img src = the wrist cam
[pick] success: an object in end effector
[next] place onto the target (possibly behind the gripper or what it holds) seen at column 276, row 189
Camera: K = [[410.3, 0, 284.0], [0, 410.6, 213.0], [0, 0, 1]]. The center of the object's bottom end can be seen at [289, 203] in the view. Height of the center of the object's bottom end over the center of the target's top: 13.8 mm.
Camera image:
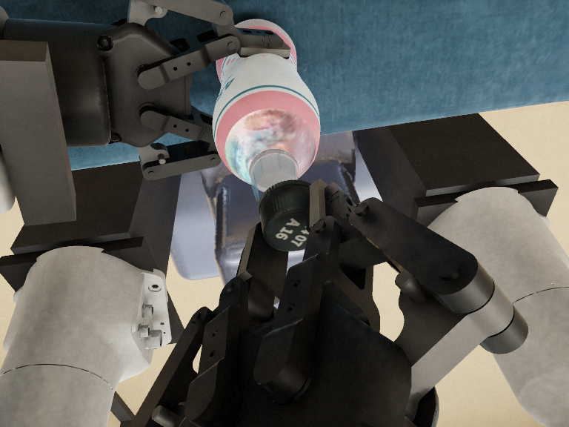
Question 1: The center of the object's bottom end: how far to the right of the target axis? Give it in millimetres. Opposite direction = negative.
5
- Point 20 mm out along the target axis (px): [280, 214]
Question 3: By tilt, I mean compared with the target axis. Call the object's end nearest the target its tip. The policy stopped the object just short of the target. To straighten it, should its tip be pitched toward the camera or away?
Its tip should be pitched away from the camera.
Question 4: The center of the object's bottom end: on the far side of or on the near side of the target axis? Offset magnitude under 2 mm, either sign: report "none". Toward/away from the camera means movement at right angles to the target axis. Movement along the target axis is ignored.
none
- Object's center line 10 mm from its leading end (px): [293, 218]
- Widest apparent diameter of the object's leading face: 64 px
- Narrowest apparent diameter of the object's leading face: 45 px
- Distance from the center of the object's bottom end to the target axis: 5 mm
